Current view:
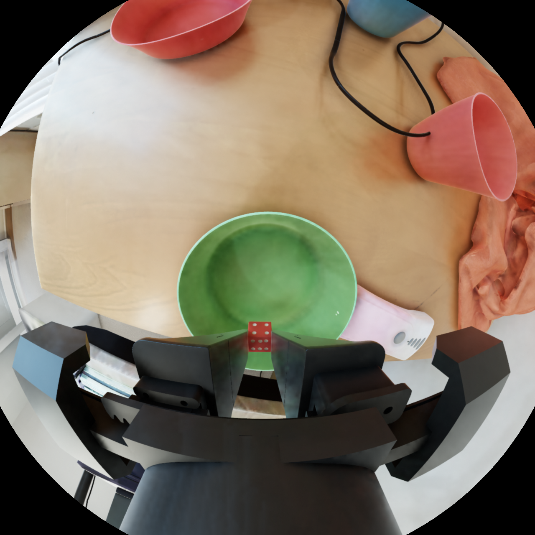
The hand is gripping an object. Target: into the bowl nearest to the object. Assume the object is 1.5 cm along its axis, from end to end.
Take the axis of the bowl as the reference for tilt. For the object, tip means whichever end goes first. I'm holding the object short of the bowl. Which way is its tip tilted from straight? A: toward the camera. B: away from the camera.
A

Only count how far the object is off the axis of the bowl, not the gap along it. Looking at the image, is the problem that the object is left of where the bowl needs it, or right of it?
It's left of it.

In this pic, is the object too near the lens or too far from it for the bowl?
Too far

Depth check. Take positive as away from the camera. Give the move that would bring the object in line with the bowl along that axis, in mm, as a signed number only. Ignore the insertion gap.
-15

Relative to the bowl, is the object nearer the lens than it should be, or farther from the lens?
Farther
